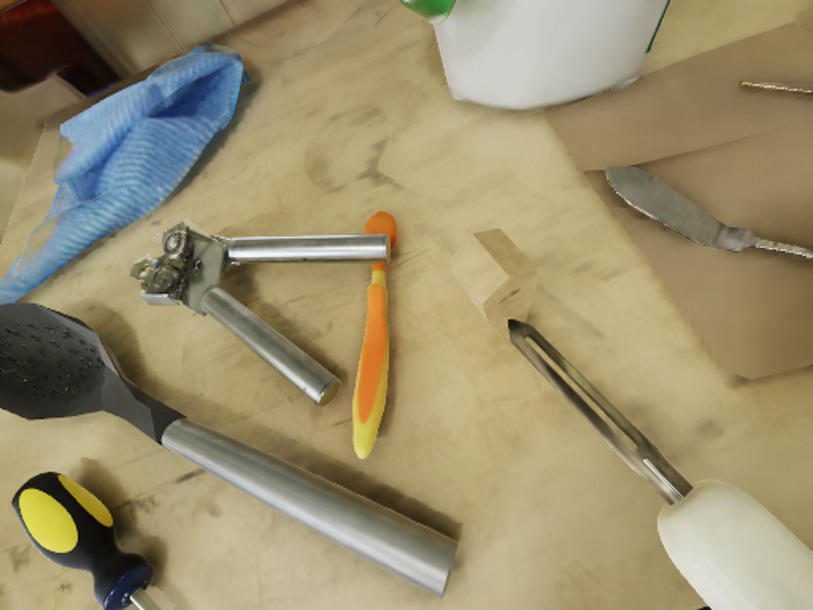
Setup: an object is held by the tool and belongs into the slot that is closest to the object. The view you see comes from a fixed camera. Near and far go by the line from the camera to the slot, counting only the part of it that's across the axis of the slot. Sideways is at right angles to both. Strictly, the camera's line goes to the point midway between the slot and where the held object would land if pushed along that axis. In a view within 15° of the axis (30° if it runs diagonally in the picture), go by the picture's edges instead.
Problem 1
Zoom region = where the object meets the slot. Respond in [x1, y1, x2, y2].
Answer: [440, 240, 600, 400]
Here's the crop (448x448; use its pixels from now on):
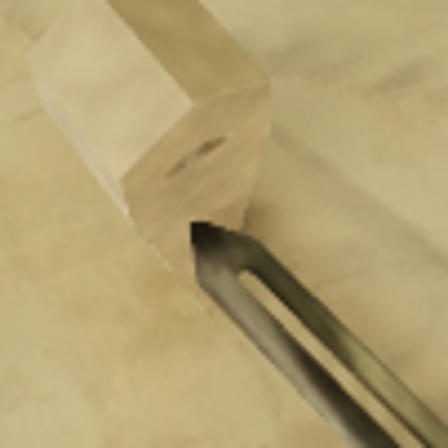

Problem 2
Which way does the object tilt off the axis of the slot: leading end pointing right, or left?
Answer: left

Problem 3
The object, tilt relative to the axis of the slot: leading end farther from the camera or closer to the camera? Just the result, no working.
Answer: closer

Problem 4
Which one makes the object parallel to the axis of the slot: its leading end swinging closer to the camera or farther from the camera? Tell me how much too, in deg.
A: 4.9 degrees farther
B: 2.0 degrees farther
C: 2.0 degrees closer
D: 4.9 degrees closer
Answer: A

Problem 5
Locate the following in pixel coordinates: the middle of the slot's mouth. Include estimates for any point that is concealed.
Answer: (198,153)

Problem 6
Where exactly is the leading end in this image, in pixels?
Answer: (192,222)

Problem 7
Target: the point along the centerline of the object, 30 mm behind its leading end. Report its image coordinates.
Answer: (360,402)

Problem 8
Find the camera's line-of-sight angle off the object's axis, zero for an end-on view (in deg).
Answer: 74.2 degrees

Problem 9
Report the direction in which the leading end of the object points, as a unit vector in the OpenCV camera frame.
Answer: [-0.55, -0.70, 0.46]

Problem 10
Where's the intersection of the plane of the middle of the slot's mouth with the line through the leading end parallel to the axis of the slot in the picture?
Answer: (161,184)

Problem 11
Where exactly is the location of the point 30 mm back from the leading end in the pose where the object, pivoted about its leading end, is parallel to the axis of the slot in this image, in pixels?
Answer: (343,412)
